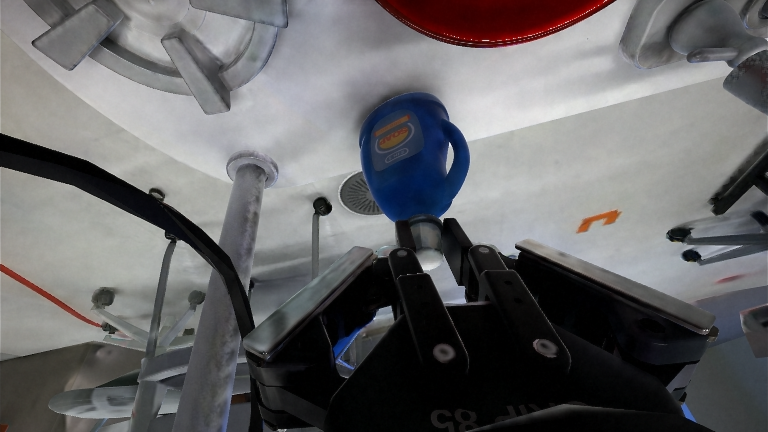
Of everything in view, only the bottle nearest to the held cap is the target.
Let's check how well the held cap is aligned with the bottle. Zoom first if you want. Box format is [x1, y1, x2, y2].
[370, 170, 470, 270]
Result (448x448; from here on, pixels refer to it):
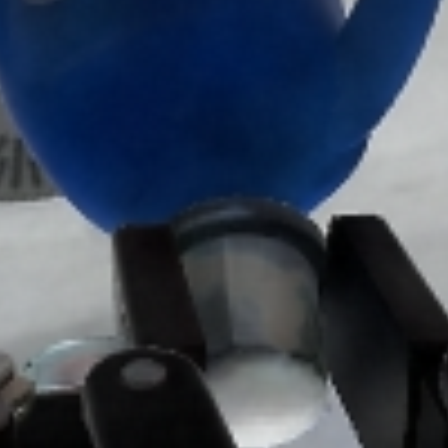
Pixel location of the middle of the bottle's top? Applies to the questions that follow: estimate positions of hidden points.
(220, 207)
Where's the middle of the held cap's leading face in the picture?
(234, 266)
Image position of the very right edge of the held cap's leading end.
(331, 250)
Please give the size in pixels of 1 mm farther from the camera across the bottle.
4.2
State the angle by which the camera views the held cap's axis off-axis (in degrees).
45°
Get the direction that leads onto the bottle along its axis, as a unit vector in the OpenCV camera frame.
[-0.11, -0.79, 0.60]
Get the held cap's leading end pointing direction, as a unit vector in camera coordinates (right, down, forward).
[0.01, -0.67, 0.75]
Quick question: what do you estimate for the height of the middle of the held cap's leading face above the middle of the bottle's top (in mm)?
10.4 mm
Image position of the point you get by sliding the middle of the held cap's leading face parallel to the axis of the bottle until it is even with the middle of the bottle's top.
(220, 205)
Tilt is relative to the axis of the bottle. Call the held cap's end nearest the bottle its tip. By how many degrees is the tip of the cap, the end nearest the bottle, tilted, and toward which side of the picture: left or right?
4° to the right
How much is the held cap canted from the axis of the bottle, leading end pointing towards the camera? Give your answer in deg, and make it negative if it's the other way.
-12
